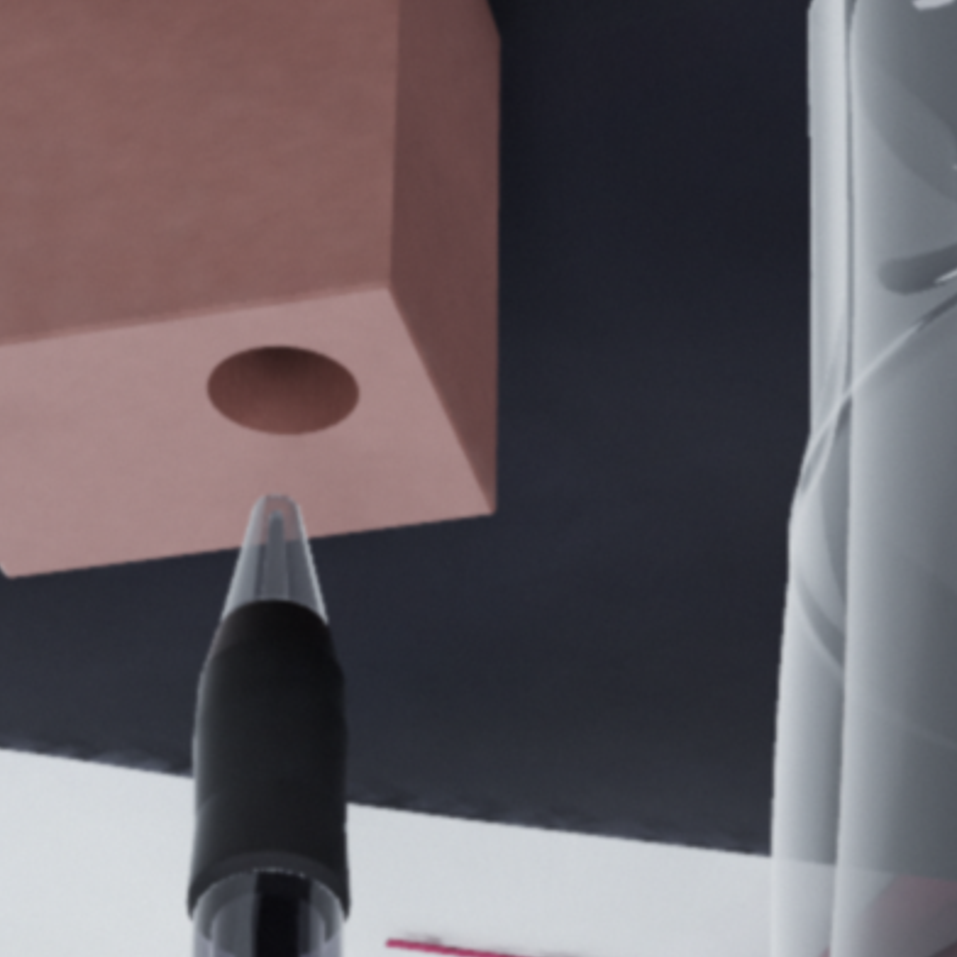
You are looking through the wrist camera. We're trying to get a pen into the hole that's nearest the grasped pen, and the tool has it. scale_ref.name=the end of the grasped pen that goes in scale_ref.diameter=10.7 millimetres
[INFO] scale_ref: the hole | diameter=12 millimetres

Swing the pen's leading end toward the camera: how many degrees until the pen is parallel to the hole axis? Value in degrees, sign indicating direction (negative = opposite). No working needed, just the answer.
15

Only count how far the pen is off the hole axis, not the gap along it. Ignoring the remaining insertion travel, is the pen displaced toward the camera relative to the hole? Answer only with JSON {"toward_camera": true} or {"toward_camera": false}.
{"toward_camera": true}

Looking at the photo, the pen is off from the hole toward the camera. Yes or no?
Yes

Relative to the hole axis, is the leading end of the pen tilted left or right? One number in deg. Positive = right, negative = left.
-1

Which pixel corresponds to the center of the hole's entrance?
[283, 391]

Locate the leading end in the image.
[276, 509]

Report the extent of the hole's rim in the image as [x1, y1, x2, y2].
[206, 346, 358, 434]

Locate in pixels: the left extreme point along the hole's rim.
[206, 386]

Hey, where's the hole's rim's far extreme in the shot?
[280, 434]

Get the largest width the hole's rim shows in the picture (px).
152 px

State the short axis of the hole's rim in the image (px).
88 px

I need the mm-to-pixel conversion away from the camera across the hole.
7.3

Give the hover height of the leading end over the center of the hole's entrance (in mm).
14.6 mm

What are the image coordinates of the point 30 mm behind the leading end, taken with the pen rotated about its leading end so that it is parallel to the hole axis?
[256, 872]

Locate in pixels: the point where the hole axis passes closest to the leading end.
[274, 547]

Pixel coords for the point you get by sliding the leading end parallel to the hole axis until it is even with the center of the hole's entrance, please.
[285, 351]

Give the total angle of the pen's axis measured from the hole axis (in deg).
15°
